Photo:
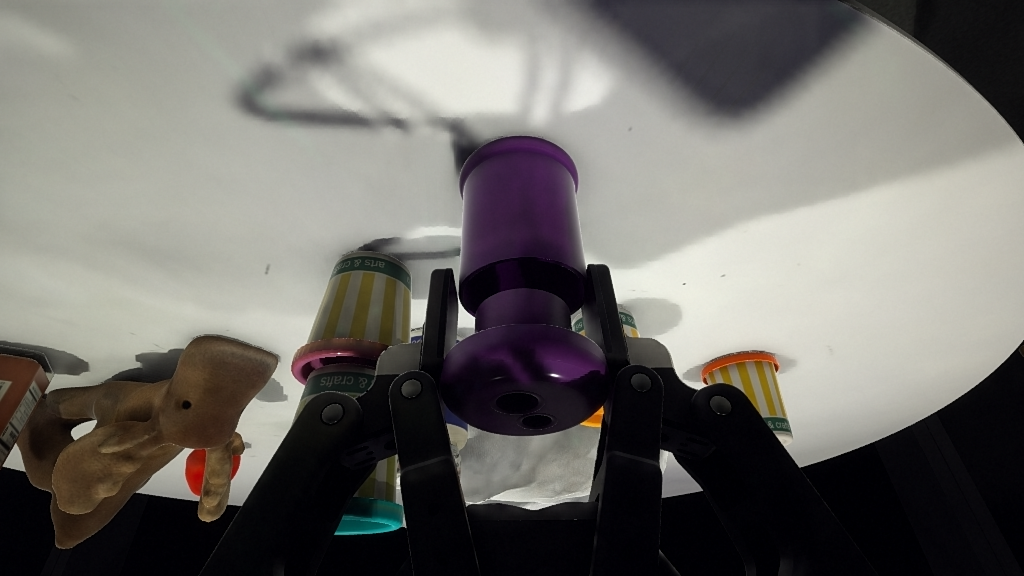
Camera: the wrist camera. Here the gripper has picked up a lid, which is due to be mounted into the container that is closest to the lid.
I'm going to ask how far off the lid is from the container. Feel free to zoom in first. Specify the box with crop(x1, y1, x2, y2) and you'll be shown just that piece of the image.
crop(380, 210, 640, 470)
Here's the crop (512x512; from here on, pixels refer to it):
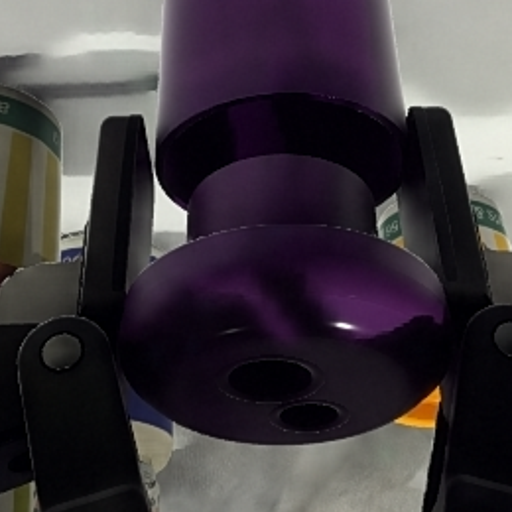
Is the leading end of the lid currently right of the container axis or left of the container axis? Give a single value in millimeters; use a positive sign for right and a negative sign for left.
-0.6
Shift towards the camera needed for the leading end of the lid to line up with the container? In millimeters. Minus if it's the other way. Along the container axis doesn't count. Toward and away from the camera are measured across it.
-4.9
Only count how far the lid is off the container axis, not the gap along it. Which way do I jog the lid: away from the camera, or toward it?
away
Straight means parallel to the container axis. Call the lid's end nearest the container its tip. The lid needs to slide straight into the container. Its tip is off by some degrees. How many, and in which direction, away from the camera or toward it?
5.8 degrees, away from the camera.
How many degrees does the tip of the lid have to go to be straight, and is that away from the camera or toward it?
5.8°, toward the camera
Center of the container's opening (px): (283, 171)
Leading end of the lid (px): (281, 213)
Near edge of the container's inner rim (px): (280, 99)
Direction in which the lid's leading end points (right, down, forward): [-0.01, -0.77, 0.64]
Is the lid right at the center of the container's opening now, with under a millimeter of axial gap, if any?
No
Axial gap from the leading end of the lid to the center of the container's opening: 11.0 mm
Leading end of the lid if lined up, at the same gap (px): (285, 229)
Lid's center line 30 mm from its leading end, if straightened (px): (289, 404)
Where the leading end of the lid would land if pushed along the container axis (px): (278, 154)
